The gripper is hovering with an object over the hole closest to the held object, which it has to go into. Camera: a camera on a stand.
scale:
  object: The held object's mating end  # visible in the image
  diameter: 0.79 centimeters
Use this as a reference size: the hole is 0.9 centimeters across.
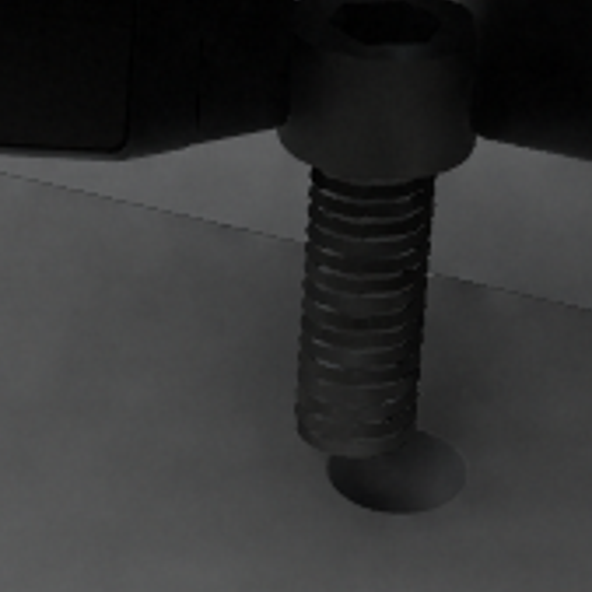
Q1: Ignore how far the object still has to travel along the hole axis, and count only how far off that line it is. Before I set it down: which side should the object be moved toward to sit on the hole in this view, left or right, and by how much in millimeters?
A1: Right, 3 millimeters
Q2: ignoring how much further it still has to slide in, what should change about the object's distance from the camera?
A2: make it farther
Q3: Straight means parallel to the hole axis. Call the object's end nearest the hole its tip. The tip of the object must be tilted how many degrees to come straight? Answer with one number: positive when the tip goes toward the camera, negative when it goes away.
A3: -8.7°
